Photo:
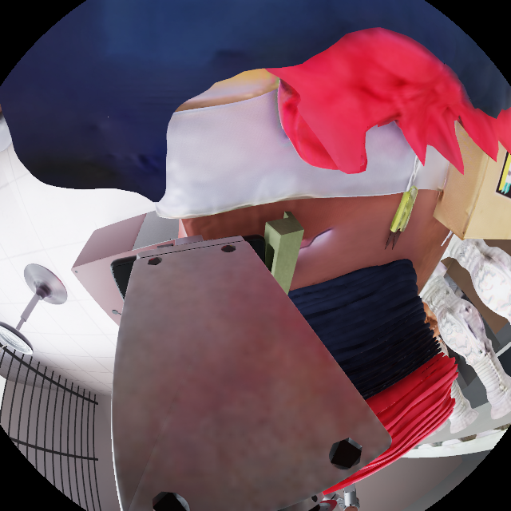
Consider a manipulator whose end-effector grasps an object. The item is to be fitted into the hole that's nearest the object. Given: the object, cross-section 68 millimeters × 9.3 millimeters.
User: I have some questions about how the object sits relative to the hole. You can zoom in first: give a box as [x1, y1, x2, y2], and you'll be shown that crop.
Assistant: [70, 180, 320, 430]
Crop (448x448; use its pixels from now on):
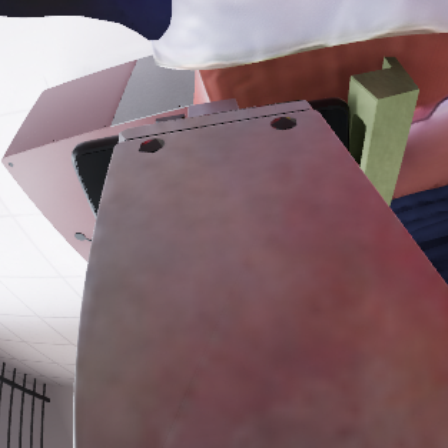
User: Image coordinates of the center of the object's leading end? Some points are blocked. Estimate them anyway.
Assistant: [347, 153]
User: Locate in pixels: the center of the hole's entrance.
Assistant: [352, 168]
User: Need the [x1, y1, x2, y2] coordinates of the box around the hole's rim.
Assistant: [341, 111, 366, 215]
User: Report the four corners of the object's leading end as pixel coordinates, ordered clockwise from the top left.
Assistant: [346, 100], [351, 106], [348, 199], [343, 191]
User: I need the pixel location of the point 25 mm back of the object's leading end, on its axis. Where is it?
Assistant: [303, 162]
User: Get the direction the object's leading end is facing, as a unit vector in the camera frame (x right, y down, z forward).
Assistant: [0.93, -0.18, 0.31]
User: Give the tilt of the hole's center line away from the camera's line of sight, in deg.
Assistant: 64
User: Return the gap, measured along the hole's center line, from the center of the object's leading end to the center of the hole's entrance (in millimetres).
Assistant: 3.6
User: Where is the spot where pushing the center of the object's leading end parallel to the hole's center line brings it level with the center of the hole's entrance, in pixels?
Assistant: [353, 151]
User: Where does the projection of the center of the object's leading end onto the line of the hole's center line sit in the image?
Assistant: [347, 170]
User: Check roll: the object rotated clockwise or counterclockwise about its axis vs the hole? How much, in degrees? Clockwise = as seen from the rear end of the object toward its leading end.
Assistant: 9° counterclockwise
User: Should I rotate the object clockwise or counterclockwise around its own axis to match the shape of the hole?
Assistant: clockwise
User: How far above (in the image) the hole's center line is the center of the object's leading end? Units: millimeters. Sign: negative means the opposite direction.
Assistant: 9.0
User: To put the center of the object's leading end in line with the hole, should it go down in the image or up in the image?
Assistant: down
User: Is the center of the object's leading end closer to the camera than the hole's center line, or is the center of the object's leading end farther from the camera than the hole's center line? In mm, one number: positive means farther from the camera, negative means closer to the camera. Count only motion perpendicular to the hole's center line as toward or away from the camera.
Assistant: -7.1
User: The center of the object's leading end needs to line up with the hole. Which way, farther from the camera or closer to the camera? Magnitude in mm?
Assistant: 7.1 mm farther
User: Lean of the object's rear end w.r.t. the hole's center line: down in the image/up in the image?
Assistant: up
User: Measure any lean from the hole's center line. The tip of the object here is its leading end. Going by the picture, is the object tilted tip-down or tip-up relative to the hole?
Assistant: tip-down
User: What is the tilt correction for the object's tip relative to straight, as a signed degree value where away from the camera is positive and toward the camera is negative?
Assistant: +6°
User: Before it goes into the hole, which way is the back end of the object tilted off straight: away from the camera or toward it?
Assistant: The back end is tilted 6° away from the camera.
